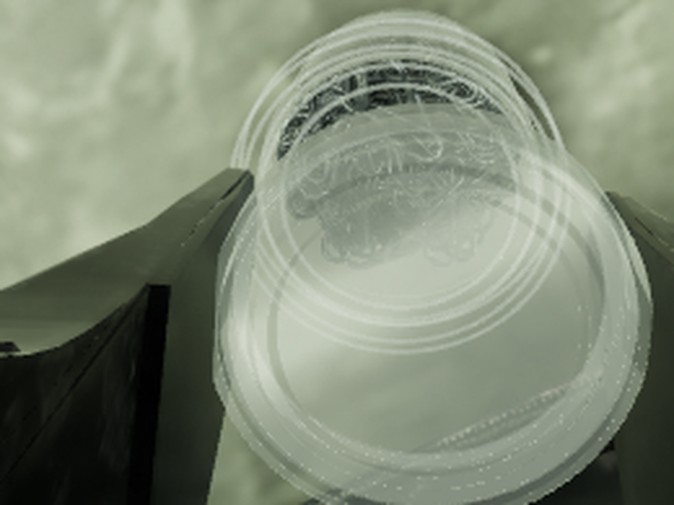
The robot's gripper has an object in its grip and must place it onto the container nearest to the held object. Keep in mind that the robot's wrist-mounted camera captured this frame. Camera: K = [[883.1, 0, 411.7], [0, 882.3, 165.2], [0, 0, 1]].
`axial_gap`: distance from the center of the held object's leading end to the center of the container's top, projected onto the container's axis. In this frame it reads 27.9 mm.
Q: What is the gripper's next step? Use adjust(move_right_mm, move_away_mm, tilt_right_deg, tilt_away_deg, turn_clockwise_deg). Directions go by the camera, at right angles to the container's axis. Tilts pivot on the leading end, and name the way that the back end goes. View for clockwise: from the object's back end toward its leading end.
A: adjust(-4.3, -4.9, 0, 0, 0)
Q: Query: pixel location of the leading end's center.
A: (427, 300)
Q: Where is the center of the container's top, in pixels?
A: (399, 202)
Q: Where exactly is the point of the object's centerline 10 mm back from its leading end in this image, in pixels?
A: (428, 334)
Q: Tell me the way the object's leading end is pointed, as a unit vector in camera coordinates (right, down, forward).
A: [0.00, -0.30, 0.95]
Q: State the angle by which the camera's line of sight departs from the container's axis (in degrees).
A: 20
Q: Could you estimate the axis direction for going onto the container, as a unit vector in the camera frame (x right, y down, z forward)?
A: [0.00, -0.30, 0.95]
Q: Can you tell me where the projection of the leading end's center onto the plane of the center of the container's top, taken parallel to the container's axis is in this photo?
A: (424, 228)
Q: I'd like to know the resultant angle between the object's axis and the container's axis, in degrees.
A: 0
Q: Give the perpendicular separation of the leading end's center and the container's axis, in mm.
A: 6.5
